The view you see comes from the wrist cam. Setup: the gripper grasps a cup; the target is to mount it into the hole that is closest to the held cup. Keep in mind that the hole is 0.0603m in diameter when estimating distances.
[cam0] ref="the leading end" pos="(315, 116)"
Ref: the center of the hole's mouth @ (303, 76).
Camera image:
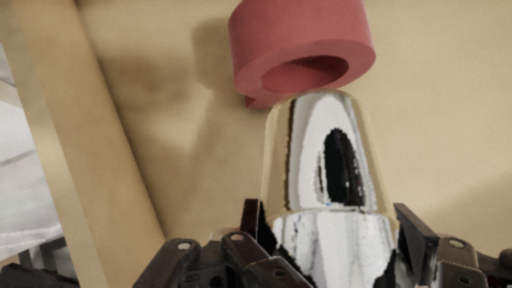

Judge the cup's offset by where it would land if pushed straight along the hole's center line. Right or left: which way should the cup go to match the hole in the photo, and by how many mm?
Left, 3.1 mm
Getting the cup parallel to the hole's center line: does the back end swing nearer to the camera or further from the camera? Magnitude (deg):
22° further
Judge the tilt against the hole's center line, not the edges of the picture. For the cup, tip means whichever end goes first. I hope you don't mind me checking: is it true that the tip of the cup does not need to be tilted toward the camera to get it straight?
No
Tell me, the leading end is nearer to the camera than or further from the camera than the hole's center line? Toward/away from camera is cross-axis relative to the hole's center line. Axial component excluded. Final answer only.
nearer
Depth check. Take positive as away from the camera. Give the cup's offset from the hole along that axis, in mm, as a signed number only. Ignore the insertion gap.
-20.2
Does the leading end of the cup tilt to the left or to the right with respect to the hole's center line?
right
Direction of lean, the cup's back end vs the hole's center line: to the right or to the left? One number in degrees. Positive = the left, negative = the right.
4
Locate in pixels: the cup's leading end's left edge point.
(270, 122)
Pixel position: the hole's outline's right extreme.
(349, 67)
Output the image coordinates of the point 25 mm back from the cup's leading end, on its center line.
(318, 153)
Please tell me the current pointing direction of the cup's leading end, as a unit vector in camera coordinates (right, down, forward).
[0.03, -0.85, 0.52]
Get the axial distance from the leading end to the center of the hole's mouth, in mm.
33.8
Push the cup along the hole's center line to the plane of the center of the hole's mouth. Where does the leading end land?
(306, 63)
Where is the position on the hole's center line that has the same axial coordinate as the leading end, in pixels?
(311, 125)
